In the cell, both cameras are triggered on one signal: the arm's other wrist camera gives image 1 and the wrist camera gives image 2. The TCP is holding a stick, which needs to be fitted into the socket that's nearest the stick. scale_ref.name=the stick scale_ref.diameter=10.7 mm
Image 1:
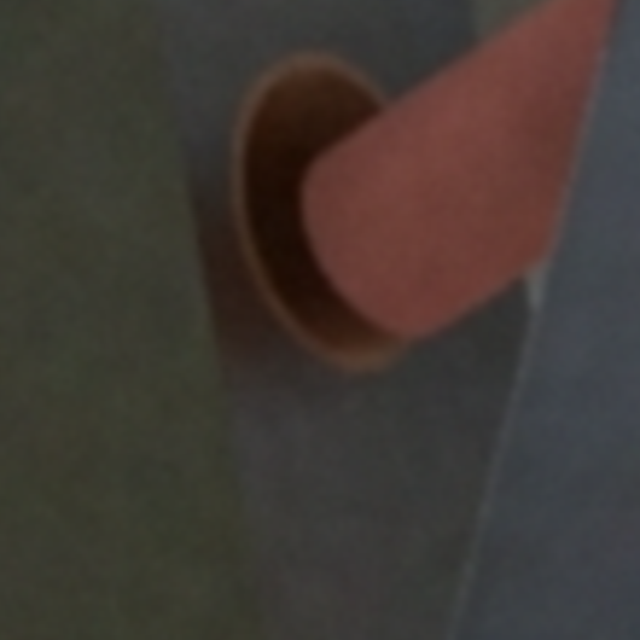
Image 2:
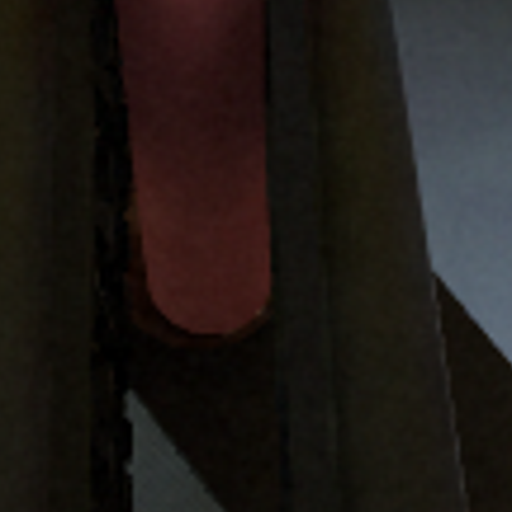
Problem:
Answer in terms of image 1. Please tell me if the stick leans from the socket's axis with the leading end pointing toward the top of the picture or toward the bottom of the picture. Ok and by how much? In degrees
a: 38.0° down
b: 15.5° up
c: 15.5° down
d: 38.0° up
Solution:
c
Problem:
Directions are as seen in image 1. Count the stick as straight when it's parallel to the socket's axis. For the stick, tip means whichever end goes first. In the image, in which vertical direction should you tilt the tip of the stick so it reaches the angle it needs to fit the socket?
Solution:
Up
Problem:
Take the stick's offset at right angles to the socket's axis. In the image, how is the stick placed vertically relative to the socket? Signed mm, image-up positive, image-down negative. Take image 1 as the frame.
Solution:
-2 mm
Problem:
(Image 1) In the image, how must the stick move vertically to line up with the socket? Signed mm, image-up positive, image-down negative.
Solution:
+2 mm
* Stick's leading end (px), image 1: [375, 244]
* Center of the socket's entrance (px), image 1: [338, 209]
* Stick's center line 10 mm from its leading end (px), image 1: [510, 153]
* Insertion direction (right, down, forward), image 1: [-0.75, 0.30, 0.59]
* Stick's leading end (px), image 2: [210, 274]
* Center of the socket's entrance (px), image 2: [198, 250]
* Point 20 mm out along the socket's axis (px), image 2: [239, 198]
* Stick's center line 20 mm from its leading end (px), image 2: [202, 176]
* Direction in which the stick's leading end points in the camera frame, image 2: [0.01, 0.60, 0.80]
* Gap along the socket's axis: 0.3 cm
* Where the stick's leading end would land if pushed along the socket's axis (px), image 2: [204, 281]
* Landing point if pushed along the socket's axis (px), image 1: [331, 256]
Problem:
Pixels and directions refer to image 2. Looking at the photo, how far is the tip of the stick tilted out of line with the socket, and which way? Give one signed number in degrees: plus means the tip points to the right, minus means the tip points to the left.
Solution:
11.0°
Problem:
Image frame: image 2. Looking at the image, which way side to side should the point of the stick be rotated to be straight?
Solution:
Left
